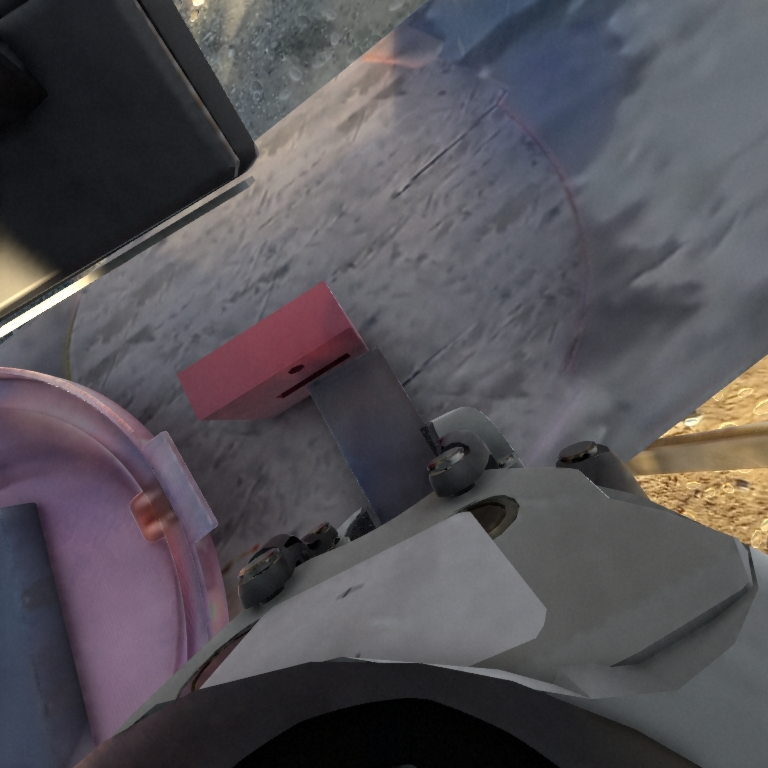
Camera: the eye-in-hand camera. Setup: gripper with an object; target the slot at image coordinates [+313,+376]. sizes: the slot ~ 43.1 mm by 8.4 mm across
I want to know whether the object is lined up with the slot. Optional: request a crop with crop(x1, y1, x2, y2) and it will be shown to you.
crop(220, 290, 470, 540)
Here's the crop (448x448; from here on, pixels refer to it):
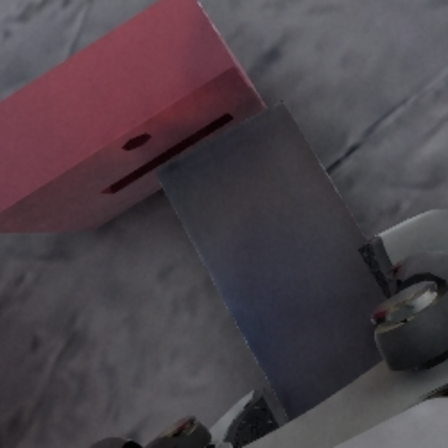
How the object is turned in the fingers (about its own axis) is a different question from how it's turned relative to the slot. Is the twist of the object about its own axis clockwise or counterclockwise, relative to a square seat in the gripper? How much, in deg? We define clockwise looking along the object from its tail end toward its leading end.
3° clockwise
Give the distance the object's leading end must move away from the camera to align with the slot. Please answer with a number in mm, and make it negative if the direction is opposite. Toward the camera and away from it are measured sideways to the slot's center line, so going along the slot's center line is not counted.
+3.1
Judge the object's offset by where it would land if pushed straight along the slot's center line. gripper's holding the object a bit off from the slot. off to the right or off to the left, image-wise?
to the right
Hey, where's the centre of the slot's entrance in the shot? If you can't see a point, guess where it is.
[168, 154]
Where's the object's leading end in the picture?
[219, 135]
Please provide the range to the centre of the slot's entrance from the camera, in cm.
14.8 cm
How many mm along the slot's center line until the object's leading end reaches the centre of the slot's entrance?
3.1 mm
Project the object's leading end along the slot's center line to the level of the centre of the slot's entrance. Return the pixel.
[213, 126]
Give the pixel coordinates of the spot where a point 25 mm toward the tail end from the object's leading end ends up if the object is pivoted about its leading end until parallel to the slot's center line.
[263, 210]
